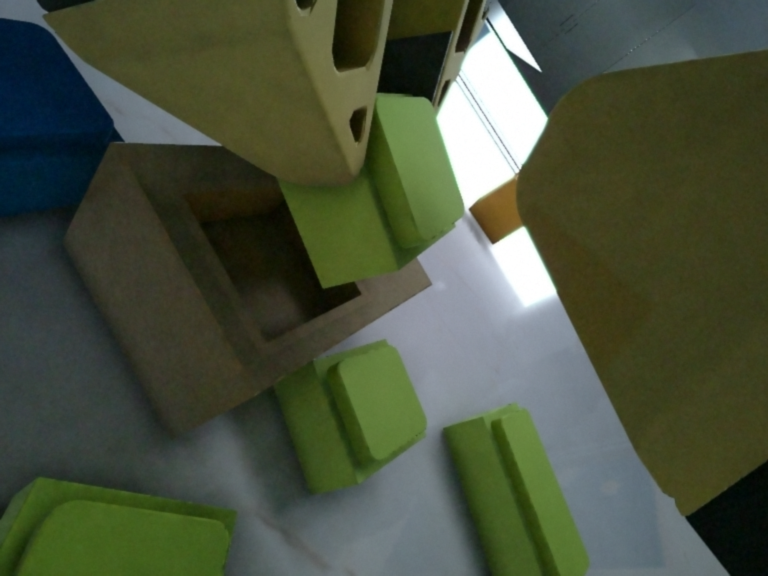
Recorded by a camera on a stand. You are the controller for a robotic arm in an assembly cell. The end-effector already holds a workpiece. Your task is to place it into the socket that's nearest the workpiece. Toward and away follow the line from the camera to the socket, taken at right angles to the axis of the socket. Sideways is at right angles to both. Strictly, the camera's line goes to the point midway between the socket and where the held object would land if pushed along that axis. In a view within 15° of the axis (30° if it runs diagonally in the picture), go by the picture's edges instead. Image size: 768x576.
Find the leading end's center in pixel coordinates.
(336, 200)
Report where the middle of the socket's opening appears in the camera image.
(284, 251)
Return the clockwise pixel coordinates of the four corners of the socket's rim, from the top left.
(182, 194), (298, 184), (362, 294), (266, 342)
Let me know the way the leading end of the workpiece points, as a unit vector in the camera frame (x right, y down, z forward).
[-0.81, 0.17, 0.56]
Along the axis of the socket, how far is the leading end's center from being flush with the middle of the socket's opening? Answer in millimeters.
11.1 mm
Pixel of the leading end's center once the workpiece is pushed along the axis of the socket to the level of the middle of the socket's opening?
(308, 225)
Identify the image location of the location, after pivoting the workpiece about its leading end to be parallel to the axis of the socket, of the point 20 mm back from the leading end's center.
(399, 145)
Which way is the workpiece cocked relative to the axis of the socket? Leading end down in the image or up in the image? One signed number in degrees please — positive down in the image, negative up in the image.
-15
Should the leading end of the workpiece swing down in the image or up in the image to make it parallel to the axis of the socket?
down
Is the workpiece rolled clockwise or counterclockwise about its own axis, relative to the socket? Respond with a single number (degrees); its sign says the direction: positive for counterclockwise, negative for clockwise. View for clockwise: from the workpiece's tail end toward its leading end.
7
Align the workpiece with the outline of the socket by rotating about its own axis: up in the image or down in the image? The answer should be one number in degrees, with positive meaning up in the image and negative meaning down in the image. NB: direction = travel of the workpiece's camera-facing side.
7
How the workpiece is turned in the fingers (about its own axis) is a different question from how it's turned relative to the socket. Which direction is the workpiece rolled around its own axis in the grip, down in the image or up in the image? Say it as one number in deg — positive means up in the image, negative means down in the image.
8
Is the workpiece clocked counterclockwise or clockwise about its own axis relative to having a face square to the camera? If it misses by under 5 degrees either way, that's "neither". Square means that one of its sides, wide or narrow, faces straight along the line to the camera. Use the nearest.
neither
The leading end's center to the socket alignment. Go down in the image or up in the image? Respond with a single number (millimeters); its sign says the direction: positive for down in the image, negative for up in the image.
1.0
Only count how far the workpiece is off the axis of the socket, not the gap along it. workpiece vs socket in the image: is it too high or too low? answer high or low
high
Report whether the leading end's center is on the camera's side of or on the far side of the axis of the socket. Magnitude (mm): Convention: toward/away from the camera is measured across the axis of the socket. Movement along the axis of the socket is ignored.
far side, 12.5 mm
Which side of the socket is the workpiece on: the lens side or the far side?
the far side
